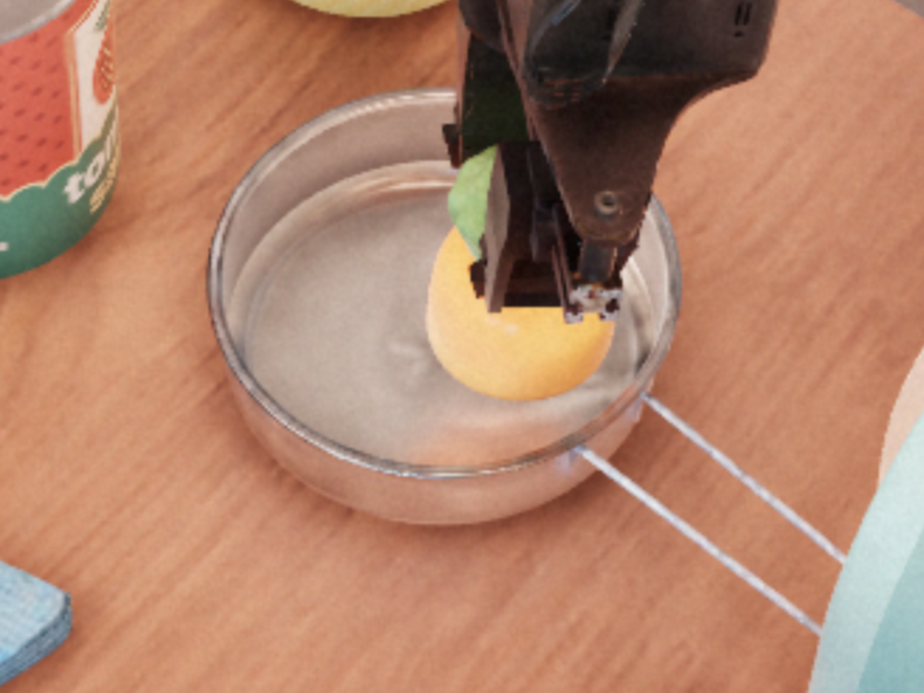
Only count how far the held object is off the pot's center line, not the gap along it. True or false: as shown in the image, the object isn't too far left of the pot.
True

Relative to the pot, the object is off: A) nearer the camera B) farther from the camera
A

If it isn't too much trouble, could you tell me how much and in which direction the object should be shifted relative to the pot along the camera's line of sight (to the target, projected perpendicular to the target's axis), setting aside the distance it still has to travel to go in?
16.0 mm away from the camera
